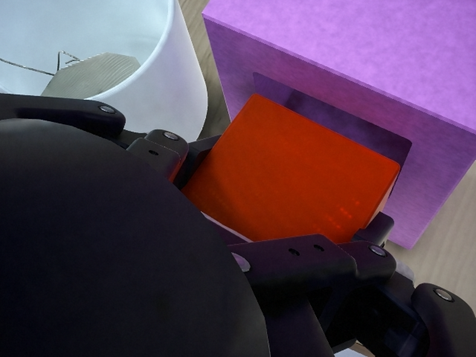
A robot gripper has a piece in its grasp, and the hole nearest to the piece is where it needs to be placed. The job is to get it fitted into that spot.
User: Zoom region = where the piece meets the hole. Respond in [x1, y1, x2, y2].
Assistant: [206, 40, 476, 310]
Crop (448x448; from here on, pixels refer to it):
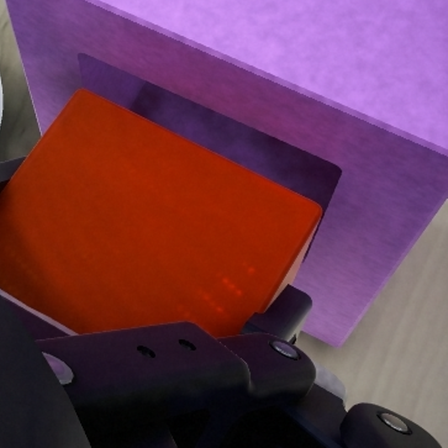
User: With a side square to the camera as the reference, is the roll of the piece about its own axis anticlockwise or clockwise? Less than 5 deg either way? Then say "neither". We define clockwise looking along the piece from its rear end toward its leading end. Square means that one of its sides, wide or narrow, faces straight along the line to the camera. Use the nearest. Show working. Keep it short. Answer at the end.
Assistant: Across its leading end, its midline runs from (85, 148) to (302, 260)
Square to the camera, that would run from (86, 138) to (296, 269)
So it's rolled about 11° anticlockwise
Answer: anticlockwise
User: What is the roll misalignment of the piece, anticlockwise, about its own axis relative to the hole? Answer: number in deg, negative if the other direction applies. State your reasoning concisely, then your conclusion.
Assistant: Across its leading end, its midline runs from (85, 148) to (302, 260)
Matched to the hole, that would run from (85, 148) to (302, 261)
So it's rolled about 0°
Answer: 0
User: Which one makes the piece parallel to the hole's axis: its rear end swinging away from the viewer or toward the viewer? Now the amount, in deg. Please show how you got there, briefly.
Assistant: Leading end at (189, 202)
30 mm back along its center line: (116, 317)
If it were straight, that would be at (121, 324)
The difference has a component of 3.1 px toward the viewer
At about 1.03 px/mm, that's 3.1 / 1.03 = 3.0 mm
Its rear end leans asin(3.0 / 30) = 6° that way, so its leading end points away from the viewer
Answer: 6 deg away
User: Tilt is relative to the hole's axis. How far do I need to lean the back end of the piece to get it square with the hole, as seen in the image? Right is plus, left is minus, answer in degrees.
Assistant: 3°
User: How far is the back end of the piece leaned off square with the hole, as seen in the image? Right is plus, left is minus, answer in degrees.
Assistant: -3°
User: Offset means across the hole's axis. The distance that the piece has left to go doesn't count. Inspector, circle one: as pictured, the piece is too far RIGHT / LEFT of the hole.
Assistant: Right
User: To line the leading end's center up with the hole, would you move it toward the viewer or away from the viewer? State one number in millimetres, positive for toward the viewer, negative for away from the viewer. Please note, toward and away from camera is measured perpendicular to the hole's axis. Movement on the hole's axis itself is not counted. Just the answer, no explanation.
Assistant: +1.9
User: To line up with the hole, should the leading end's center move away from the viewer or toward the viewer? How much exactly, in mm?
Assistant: 1.9 mm toward
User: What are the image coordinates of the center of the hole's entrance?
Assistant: (199, 166)
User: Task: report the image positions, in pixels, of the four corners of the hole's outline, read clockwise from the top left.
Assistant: (76, 49), (343, 168), (303, 265), (95, 165)
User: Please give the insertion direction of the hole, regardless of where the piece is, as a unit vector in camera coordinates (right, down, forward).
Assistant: [0.50, -0.83, 0.25]
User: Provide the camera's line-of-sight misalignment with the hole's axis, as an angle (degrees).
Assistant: 68
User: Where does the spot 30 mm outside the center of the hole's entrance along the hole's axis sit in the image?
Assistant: (131, 287)
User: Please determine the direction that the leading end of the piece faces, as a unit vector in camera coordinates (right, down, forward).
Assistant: [0.54, -0.77, 0.34]
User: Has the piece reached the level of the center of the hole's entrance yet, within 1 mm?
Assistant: no
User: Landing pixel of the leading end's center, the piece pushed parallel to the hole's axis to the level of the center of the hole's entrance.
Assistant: (206, 174)
